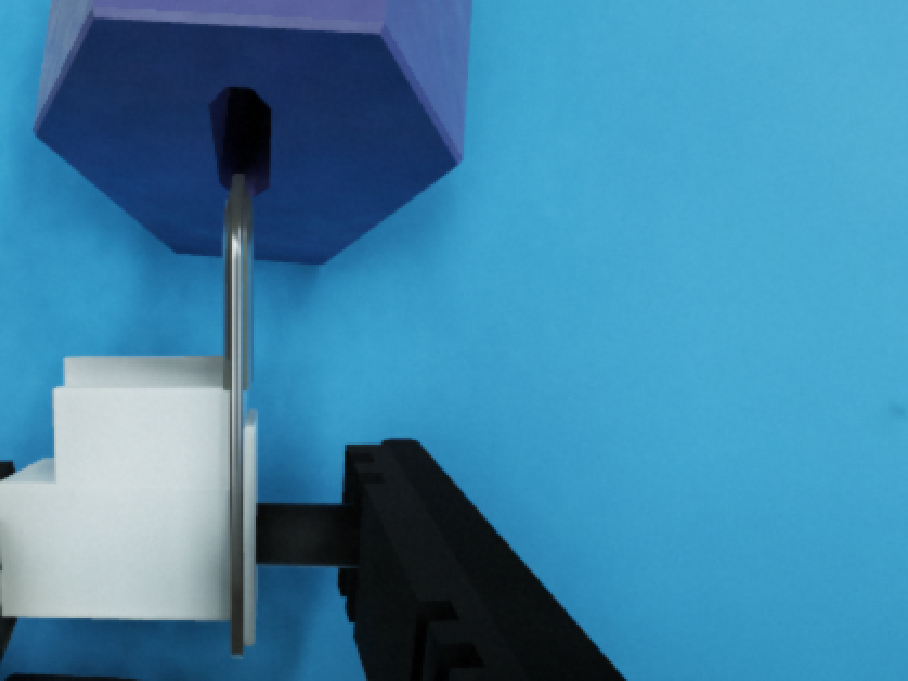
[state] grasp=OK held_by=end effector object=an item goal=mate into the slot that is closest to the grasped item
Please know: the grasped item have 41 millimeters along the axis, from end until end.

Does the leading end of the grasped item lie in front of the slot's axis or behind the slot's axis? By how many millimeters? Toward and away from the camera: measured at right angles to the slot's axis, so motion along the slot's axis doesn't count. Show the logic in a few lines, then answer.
Leading end at (239, 176), slot at (242, 150)
Gap along the axis ≈ 3.8 mm
Pushed straight in, it lands at (243, 136)
Its miss has a component of 13.4 px toward the viewer
Scale that way ≈ 5.55 px/mm
Offset = 13.4 / 5.55 = 2.4 mm
Answer: in front, 2.4 mm
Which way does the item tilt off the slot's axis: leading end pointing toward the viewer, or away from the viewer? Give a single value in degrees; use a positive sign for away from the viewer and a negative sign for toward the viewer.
-13
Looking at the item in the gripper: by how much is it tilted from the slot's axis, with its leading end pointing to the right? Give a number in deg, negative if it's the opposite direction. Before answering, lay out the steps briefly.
Leading end at (239, 176)
30 mm back along its center line: (240, 508)
If it were straight, that would be at (203, 516)
The difference has a component of 37.5 px to the right
At about 11.38 px/mm, that's 37.5 / 11.38 = 3.3 mm
Its tail end leans asin(3.3 / 30) = 6° that way, so its leading end points to the left
Answer: -6
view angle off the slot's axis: 62 degrees
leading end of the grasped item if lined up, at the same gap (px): (238, 188)
